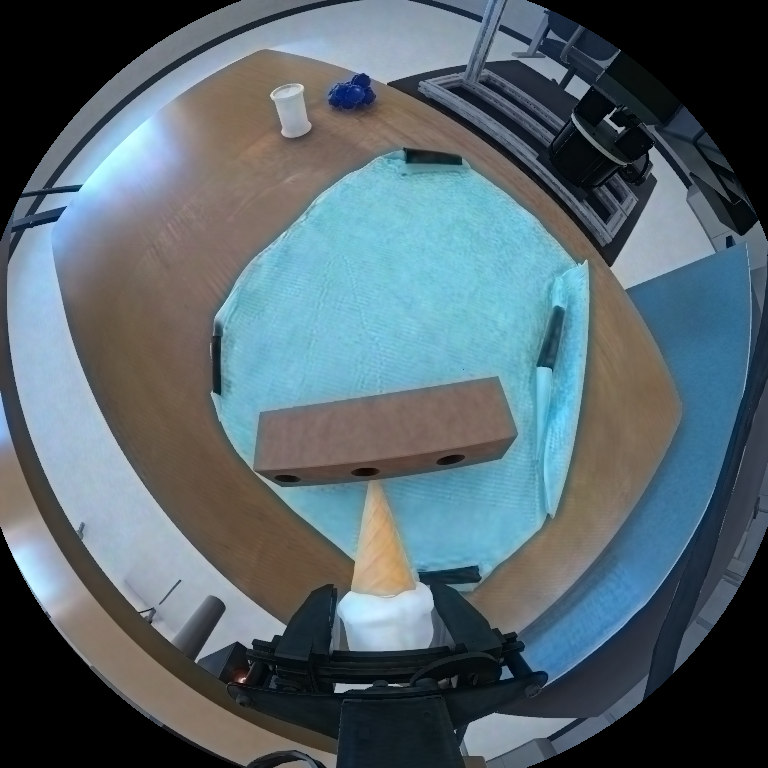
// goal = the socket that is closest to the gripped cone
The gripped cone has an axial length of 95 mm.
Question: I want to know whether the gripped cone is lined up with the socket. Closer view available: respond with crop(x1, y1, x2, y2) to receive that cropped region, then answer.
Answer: crop(300, 460, 420, 580)
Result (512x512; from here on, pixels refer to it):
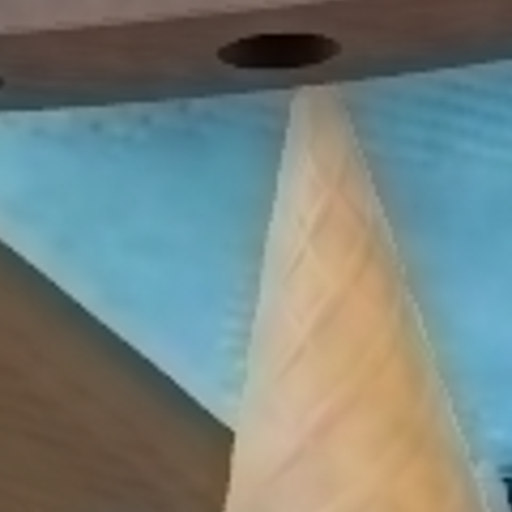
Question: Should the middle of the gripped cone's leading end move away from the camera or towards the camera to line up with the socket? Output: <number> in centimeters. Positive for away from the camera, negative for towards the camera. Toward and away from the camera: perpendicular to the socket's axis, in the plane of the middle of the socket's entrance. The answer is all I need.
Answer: -0.17
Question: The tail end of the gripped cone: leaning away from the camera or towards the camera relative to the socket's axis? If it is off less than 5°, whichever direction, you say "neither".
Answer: neither
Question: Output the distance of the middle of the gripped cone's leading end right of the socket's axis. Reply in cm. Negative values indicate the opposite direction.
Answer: 0.38
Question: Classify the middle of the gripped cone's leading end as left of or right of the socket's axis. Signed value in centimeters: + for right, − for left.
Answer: 0.38
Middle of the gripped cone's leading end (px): [316, 87]
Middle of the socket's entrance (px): [279, 52]
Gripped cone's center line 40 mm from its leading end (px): [346, 438]
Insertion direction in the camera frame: [-0.09, -0.82, 0.57]
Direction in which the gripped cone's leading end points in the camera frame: [-0.09, -0.84, 0.54]
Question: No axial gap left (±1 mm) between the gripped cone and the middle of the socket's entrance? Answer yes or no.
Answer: No
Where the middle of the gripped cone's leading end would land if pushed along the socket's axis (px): [313, 54]
